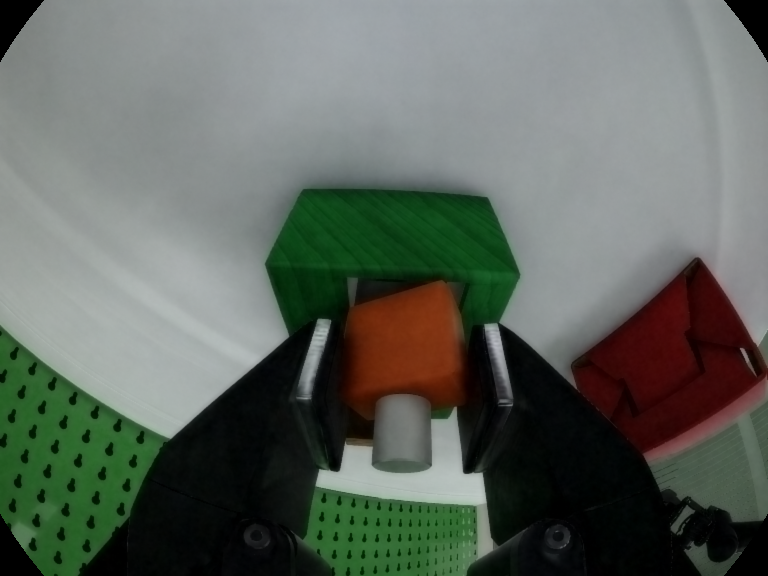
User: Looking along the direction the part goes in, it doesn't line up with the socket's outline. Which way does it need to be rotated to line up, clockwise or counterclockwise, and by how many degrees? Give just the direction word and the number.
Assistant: clockwise 26.7
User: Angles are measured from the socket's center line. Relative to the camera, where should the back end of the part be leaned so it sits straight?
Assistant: Away from the camera
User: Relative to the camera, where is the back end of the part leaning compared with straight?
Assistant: Toward the camera
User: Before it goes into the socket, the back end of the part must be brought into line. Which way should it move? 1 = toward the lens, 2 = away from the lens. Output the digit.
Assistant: 2
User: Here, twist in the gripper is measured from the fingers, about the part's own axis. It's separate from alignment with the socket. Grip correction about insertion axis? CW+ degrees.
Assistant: +25.1°
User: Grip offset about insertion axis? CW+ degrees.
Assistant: -25.1°
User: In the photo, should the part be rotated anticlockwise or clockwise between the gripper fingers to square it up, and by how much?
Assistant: It should be rotated 25.1° clockwise between the fingers.
